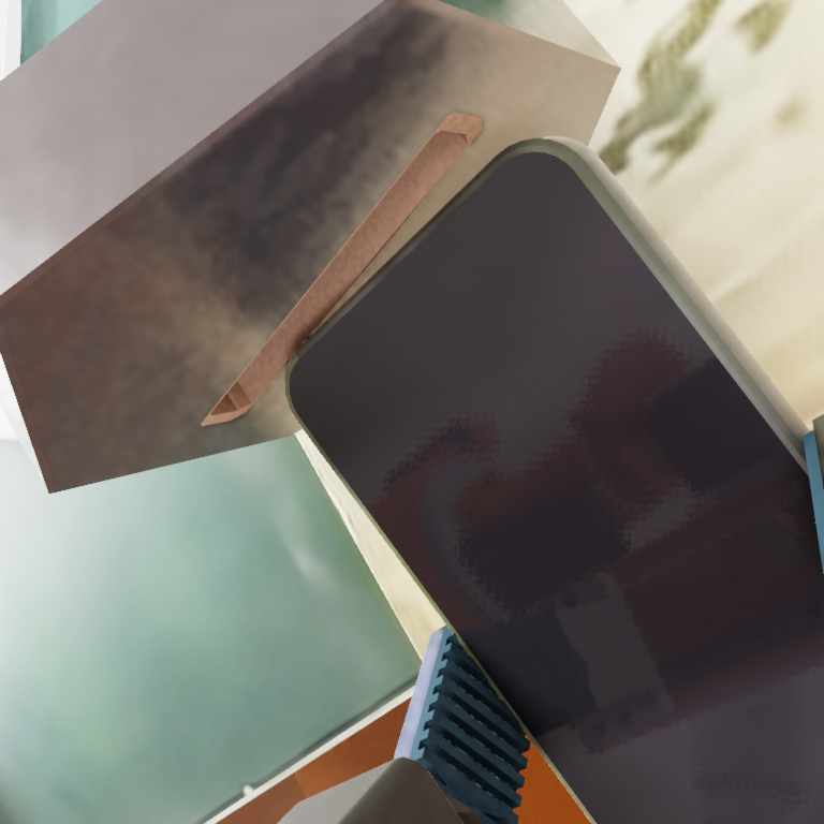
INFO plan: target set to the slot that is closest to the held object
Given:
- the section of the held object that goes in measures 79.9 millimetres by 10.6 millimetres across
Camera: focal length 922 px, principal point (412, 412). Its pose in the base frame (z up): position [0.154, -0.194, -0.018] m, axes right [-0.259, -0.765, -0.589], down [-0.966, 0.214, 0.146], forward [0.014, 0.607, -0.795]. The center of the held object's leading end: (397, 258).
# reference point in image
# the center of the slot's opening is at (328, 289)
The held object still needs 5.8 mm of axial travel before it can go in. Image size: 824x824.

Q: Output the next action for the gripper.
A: Swing the held object's back end 12° towards the camera, pivoting on its leading end. Move the held object 14.1 mm left and 6.4 mm away from the camera. Then slide it straight in.

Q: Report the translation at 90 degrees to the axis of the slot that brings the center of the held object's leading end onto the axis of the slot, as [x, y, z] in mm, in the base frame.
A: [-6.3, 14.0, 2.1]

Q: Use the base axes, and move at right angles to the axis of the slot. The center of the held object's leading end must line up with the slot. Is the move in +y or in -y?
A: +y

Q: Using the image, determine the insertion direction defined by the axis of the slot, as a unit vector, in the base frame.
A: [0.91, 0.41, 0.00]

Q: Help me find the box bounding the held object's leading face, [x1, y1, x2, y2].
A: [285, 131, 528, 359]

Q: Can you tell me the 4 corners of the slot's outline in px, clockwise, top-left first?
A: (438, 129), (474, 136), (247, 408), (208, 416)

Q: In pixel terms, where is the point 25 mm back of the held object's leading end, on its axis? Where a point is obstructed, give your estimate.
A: (477, 365)

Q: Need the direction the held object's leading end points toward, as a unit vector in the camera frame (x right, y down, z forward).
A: [-0.59, -0.80, 0.05]

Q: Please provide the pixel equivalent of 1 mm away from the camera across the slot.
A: 2.2

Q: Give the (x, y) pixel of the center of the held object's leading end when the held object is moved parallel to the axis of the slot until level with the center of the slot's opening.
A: (380, 234)

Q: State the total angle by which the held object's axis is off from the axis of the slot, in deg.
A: 12
